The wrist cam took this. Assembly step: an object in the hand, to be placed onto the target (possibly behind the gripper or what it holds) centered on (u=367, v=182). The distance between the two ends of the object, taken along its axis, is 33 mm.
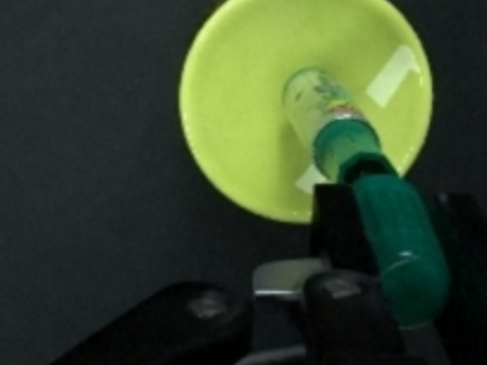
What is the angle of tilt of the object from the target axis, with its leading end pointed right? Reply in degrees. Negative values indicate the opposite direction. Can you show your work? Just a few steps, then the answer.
Leading end at [378, 214]
30 mm back along its center line: [404, 286]
If it were straight, that would be at [409, 266]
The difference has a component of 4.0 px left
At about 6.14 px/mm, that's 4.0 / 6.14 = 0.7 mm
Its rear end leans asin(0.7 / 30) = 1° that way, so its leading end points right
Answer: 1

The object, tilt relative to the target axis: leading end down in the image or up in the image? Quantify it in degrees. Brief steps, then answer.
Leading end at [378, 214]
30 mm back along its center line: [404, 286]
If it were straight, that would be at [409, 266]
The difference has a component of 20.8 px down in the image
At about 5.85 px/mm, that's 20.8 / 5.85 = 3.6 mm
Its rear end leans asin(3.6 / 30) = 7° that way, so its leading end points up in the image
Answer: Up, 7°

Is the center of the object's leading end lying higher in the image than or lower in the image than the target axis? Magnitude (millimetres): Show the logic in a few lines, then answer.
Leading end at [378, 214], target at [367, 182]
Gap along the axis ≈ 6.2 mm
Pushed straight on, it lands at [373, 206]
Its miss has a component of 24.0 px down in the image
Scale that way ≈ 4.8 px/mm
Offset = 24.0 / 4.8 = 5.0 mm
Answer: Lower, 5.0 mm

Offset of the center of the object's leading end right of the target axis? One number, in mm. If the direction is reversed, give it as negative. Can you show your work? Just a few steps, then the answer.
Leading end at [378, 214], target at [367, 182]
Gap along the axis ≈ 6.2 mm
Pushed straight on, it lands at [373, 206]
Its miss has a component of 7.0 px right
Scale that way ≈ 4.96 px/mm
Offset = 7.0 / 4.96 = 1.4 mm
Answer: 1.4
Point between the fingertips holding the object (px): [383, 240]
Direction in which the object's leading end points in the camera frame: [0.04, -0.29, 0.96]
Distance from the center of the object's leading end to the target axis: 5.2 mm
